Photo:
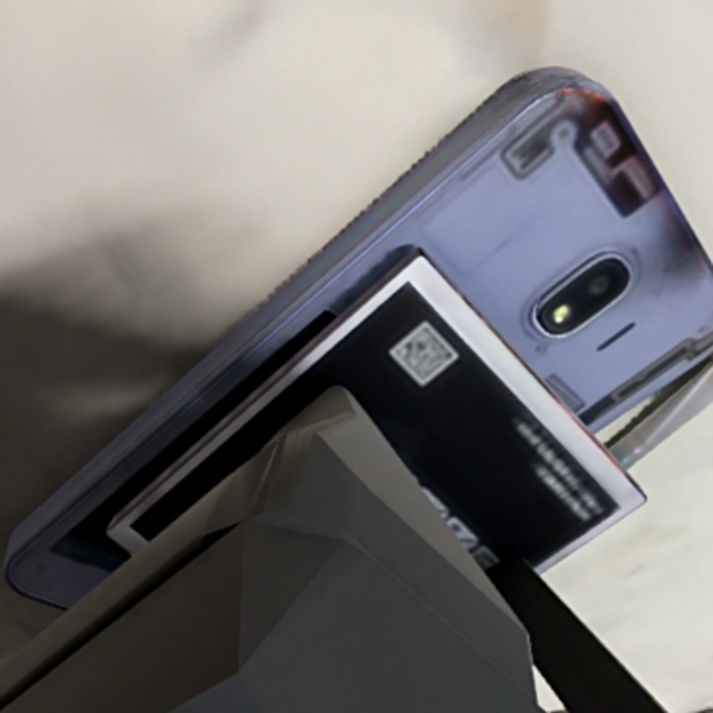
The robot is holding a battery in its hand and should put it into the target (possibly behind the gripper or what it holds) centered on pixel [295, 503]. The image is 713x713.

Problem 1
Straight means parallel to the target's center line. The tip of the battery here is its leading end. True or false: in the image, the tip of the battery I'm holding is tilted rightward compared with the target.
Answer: True

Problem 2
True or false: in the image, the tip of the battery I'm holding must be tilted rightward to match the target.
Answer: False
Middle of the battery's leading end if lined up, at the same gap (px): (305, 562)

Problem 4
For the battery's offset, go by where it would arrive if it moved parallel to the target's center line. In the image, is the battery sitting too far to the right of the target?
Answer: Yes

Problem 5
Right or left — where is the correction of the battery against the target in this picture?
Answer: Left
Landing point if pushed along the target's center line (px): (354, 445)
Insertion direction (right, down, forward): [-0.20, -0.59, 0.78]
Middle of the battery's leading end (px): (371, 501)

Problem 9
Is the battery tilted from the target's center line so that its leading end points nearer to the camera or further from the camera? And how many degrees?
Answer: Further, 18.8°
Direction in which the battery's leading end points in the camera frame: [0.02, -0.34, 0.94]
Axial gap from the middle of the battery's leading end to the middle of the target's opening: 15.1 mm

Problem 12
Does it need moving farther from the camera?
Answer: Yes.

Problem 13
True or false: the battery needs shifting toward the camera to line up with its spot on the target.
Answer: False
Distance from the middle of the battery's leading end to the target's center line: 20.3 mm
